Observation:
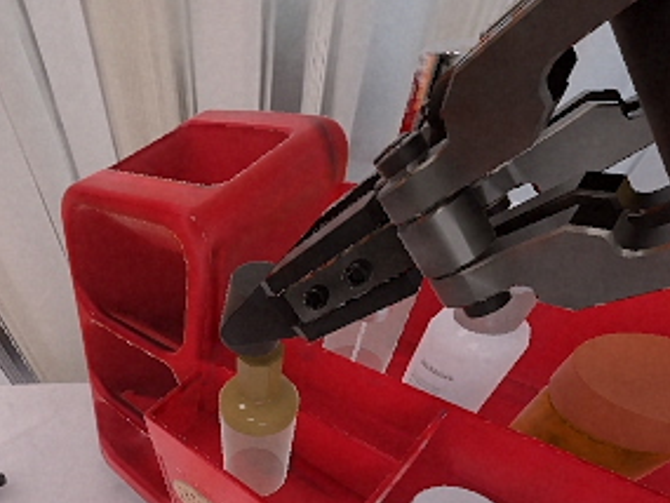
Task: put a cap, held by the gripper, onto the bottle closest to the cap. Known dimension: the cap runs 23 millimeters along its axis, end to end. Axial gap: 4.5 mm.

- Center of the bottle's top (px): [260, 350]
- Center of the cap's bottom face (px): [248, 336]
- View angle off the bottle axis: 49°
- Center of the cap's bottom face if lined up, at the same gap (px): [260, 341]
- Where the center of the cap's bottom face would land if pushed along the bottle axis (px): [248, 345]
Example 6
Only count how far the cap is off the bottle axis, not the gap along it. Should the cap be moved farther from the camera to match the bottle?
No
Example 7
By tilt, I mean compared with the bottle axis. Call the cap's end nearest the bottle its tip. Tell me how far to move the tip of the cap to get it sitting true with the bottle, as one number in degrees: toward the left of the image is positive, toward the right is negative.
-13°
